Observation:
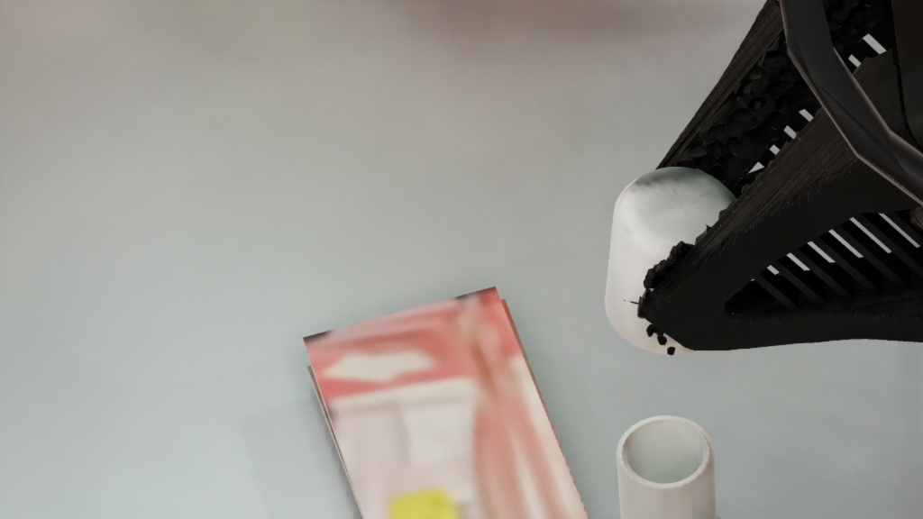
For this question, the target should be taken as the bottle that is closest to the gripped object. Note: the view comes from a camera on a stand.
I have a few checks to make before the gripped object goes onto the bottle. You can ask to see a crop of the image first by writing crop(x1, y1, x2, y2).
crop(460, 70, 870, 480)
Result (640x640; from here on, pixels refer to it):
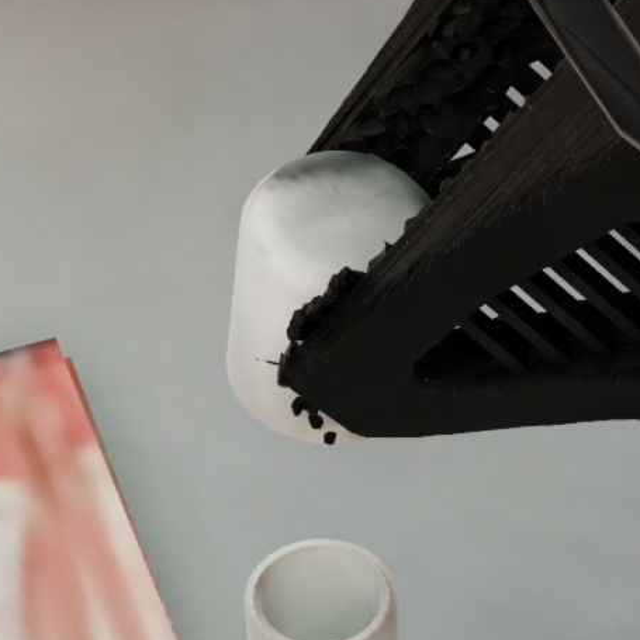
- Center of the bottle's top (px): (320, 598)
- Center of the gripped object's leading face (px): (325, 367)
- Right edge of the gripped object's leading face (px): (424, 370)
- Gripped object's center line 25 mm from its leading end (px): (342, 226)
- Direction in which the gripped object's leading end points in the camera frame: [-0.03, 0.66, 0.75]
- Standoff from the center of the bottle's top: 39.1 mm
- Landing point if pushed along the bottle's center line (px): (336, 576)

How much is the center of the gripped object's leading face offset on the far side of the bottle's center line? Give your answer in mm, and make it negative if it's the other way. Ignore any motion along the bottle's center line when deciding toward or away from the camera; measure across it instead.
3.4

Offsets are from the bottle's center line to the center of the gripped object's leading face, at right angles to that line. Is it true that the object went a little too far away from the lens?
Yes

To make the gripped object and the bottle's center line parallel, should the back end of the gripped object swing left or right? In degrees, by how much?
Left, 6 degrees
